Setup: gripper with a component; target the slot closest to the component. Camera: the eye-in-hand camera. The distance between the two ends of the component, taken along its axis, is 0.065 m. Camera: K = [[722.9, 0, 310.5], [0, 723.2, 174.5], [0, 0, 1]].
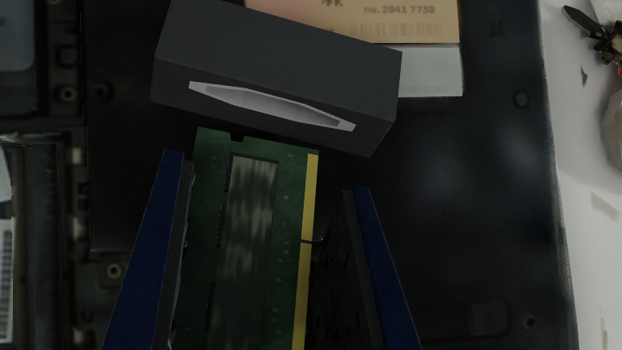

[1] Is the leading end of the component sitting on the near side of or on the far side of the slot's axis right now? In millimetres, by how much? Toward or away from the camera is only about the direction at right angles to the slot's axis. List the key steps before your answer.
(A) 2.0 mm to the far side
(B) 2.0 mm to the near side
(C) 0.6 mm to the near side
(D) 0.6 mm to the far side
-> Leading end at [259, 139], slot at [273, 105]
Gap along the axis ≈ 8.9 mm
Pushed straight in, it lands at [265, 108]
Its miss has a component of 4.6 px to the far side
Scale that way ≈ 2.32 px/mm
Offset = 4.6 / 2.32 = 2.0 mm
Final answer: A

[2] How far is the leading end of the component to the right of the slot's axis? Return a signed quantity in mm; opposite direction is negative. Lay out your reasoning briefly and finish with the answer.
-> Leading end at [259, 139], slot at [273, 105]
Gap along the axis ≈ 8.9 mm
Pushed straight in, it lands at [265, 108]
Its miss has a component of 7.4 px left
Scale that way ≈ 4.18 px/mm
Offset = 7.4 / 4.18 = 1.8 mm
Final answer: -1.8

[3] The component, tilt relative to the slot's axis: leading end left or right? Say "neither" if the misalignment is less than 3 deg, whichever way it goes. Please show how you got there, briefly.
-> Leading end at [259, 139]
30 mm back along its center line: [244, 257]
If it were straight, that would be at [234, 256]
The difference has a component of 9.5 px right
At about 4.67 px/mm, that's 9.5 / 4.67 = 2.0 mm
Its rear end leans asin(2.0 / 30) = 4° that way, so its leading end points left
Final answer: left

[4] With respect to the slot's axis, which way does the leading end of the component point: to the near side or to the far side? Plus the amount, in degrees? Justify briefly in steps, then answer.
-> If it were straight, the component would be seen about 59° from end-on
It's seen about 58° from end-on
Its rear end leans 59 - 58 = 1° to the near side, so its leading end points to the far side
Final answer: far side, 1 deg
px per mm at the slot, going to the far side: 2.3
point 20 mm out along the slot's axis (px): [259, 178]
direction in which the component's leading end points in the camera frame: [0.07, -0.86, 0.50]
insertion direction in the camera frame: [0.14, -0.86, 0.49]
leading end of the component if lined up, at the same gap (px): [267, 137]
